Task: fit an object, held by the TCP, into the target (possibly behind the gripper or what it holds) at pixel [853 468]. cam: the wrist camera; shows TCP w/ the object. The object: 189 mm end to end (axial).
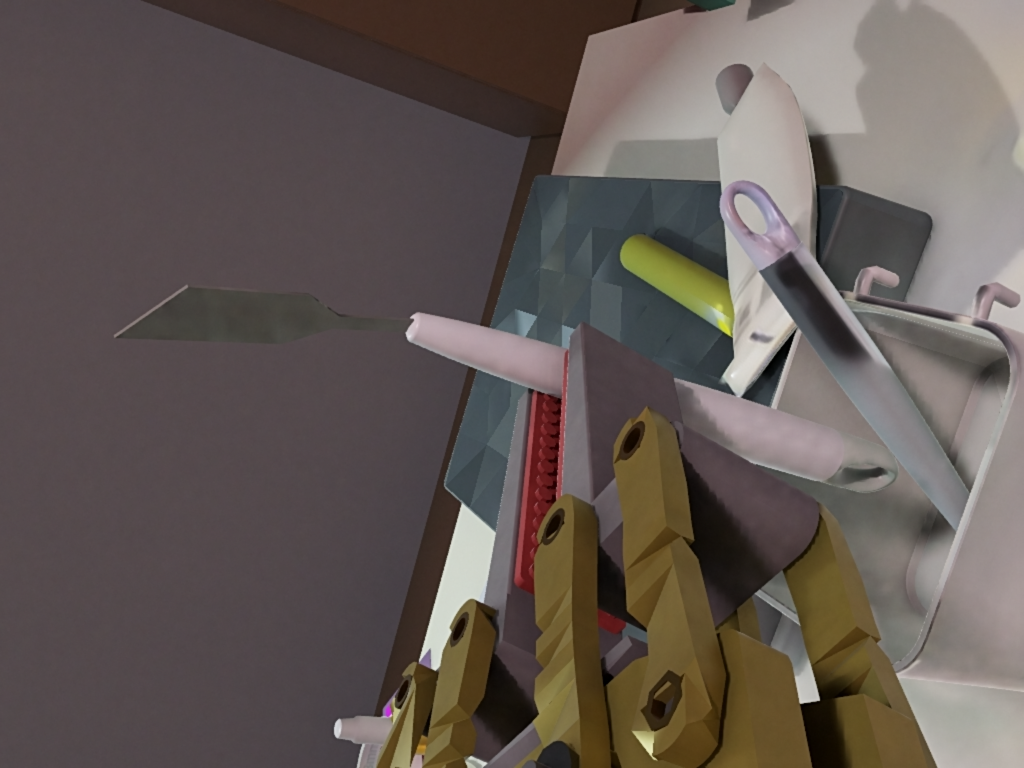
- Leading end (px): (890, 475)
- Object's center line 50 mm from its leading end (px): (746, 431)
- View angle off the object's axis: 41 degrees
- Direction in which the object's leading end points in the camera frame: [0.85, 0.25, 0.46]
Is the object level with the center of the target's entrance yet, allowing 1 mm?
Yes
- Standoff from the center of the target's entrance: 0.1 mm
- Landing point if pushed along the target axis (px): (890, 475)
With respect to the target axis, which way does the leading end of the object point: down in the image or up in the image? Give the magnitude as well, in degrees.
Down, 3 degrees
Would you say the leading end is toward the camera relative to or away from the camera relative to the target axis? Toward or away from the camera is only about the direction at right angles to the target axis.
Toward
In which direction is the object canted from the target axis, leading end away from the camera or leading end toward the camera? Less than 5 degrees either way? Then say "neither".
neither
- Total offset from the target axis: 12.7 mm
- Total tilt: 3 degrees
